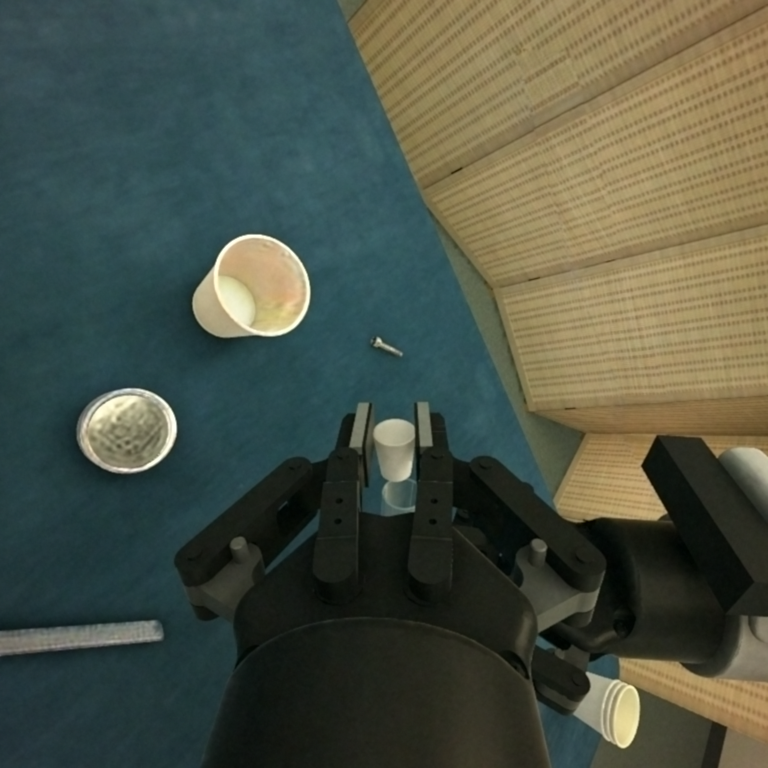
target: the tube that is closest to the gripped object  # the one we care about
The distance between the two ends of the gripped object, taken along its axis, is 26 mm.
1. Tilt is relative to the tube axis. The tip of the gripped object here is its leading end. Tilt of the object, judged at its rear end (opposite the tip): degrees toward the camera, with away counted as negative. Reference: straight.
-2°

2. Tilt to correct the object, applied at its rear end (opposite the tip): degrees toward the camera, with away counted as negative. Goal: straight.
2°

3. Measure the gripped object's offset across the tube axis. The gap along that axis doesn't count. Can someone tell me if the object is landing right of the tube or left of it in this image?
It's landing left of it.

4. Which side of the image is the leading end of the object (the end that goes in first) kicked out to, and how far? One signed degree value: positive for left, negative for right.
-5°

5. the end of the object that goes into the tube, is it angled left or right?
right

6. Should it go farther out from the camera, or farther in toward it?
Farther in toward the camera, 7.8 mm.

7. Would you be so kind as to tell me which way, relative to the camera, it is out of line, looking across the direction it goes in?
Away from the camera

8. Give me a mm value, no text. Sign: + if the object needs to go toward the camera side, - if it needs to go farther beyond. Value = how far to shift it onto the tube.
7.8
